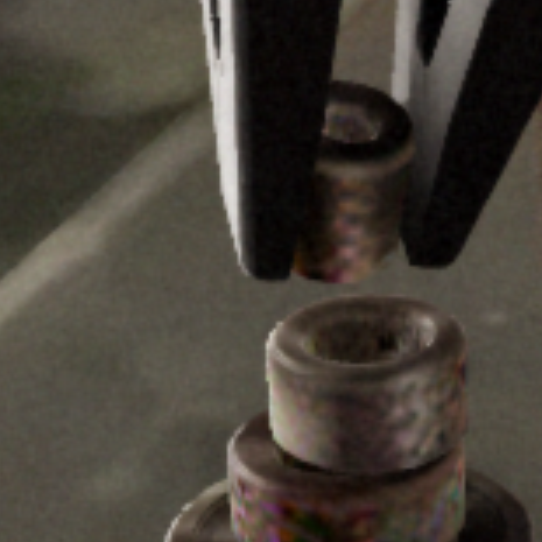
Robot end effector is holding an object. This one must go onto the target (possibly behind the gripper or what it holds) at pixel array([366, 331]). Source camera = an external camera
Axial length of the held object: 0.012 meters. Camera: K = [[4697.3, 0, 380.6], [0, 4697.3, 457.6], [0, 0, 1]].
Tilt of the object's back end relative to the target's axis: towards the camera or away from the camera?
towards
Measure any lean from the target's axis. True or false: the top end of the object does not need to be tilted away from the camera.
False
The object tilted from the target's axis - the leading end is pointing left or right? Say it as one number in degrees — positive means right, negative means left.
-10.0
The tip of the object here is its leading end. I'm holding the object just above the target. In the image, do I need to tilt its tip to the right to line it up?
Yes
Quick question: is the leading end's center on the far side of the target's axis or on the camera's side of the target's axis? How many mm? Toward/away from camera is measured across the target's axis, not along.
0.1 mm to the camera's side
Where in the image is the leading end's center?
[327, 243]
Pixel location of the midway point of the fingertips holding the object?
[337, 242]
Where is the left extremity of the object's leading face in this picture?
[254, 237]
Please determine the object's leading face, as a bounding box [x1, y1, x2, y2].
[255, 198, 398, 290]
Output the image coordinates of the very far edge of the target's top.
[363, 288]
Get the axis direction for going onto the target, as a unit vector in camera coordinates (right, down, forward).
[0.04, 0.89, 0.46]
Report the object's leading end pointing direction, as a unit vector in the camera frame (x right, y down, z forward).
[-0.14, 0.75, 0.65]
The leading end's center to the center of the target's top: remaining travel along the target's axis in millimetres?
7.9 mm
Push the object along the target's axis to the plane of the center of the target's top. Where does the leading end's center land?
[331, 334]
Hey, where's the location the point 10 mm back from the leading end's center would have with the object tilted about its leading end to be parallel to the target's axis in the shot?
[320, 127]
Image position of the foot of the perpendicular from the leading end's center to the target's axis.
[361, 241]
